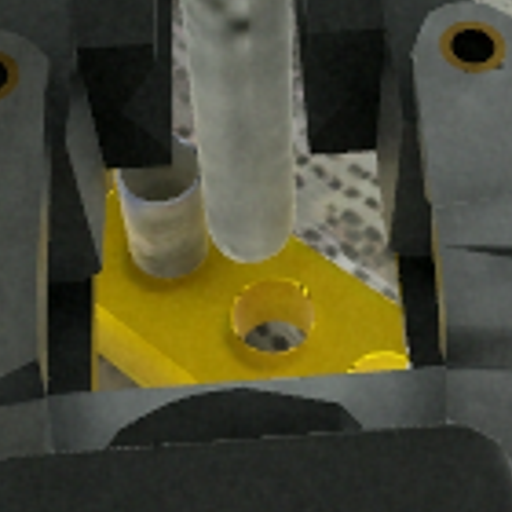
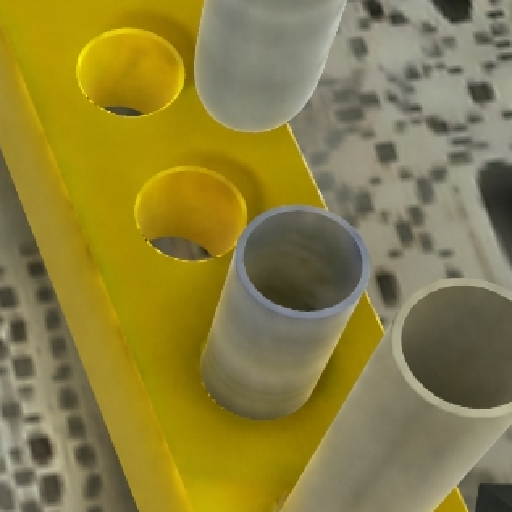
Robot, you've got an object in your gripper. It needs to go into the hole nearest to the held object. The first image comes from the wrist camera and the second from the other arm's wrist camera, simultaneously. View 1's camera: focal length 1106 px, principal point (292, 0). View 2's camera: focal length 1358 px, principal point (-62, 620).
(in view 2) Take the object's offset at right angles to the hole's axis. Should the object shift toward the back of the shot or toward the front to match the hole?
Toward the back
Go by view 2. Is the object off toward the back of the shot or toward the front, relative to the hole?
Toward the front
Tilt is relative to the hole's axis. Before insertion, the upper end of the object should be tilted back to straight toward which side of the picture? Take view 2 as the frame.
Right
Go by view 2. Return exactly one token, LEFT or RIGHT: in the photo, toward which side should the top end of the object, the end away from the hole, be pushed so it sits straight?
RIGHT
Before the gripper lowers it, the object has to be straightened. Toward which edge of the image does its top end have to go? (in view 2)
Right
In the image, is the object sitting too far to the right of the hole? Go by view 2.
Yes
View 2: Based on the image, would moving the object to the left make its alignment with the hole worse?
No
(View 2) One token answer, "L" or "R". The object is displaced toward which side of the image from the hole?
R
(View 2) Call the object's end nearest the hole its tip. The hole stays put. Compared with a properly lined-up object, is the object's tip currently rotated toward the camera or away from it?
The tip is rotated 7.2° away from the camera.
